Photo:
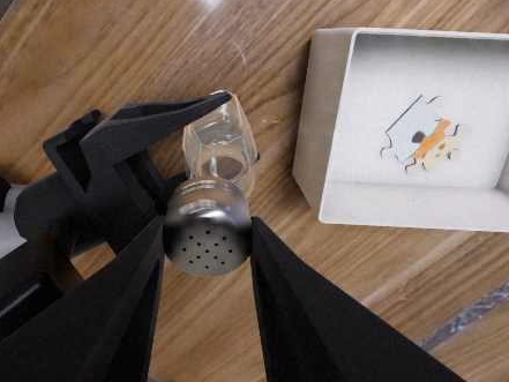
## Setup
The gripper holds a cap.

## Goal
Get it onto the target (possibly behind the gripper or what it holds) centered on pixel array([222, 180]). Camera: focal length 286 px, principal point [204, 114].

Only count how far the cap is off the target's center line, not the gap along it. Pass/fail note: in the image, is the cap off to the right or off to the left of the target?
Off to the left
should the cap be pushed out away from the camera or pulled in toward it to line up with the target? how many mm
pulled in toward the camera, 5 mm
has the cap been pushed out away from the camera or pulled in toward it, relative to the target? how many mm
pushed out away from the camera, 5 mm
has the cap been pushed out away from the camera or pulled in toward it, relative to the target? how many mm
pushed out away from the camera, 5 mm
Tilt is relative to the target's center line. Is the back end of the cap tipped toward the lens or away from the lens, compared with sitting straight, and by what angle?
Away from the lens, 6°
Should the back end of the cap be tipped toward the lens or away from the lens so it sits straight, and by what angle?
Toward the lens, 6°
